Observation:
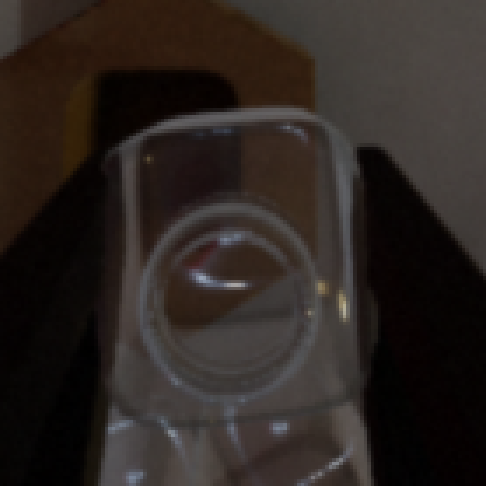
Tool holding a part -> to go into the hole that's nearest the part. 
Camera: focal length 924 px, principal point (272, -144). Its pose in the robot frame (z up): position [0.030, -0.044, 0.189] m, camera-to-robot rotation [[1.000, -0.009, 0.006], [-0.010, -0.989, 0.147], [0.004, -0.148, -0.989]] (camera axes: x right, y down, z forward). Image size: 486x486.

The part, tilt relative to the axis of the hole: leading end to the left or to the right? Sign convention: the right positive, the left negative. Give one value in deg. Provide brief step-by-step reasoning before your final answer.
Leading end at (239, 212)
50 mm back along its center line: (230, 289)
If it were straight, that would be at (223, 338)
The difference has a component of 7.5 px to the right
At about 10.73 px/mm, that's 7.5 / 10.73 = 0.7 mm
Its tail end leans asin(0.7 / 50) = 1° that way, so its leading end points to the left
Answer: -1
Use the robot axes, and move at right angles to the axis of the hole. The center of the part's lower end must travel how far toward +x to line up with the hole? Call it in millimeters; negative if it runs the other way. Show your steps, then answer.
Move to the right ≈ -15.5 mm, along [1.00, -0.01, 0.00]
Move toward the bottom of the picture ≈ -3.7 mm, along [-0.01, -1.00, 0.00]
x: -15.5 × 1.0 + -3.7 × -0.01 = -15.5 mm
Answer: -15.5
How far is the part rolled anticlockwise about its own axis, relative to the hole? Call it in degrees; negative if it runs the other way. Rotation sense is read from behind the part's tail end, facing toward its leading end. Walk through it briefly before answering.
Across its leading end, its midline runs from (144, 222) to (333, 202)
Matched to the hole, that would run from (144, 213) to (334, 211)
So it's rolled about 5° anticlockwise
Answer: 5
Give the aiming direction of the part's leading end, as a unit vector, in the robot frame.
[-0.01, -0.08, -1.00]
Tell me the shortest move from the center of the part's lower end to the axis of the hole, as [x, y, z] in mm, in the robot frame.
[-15.5, 3.9, 0.0]
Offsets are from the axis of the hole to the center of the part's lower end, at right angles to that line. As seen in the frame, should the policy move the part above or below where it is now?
Above
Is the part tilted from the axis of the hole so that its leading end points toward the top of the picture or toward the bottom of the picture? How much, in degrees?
Down, 5°
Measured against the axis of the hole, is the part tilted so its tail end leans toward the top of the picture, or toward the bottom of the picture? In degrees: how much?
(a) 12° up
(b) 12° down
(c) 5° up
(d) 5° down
c
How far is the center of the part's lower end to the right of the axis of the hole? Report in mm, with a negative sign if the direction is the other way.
15.5
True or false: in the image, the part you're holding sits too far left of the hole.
False
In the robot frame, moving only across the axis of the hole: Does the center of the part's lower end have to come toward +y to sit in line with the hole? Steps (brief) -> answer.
Move to the right ≈ -15.5 mm, along [1.00, -0.01, 0.00]
Move toward the bottom of the picture ≈ -3.7 mm, along [-0.01, -1.00, 0.00]
y: -15.5 × -0.01 + -3.7 × -1.0 = 3.9 mm
Answer: Yes
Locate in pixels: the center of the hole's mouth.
(152, 159)
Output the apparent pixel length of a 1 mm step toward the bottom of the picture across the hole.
6.1
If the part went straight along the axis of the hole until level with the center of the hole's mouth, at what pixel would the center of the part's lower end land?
(243, 182)
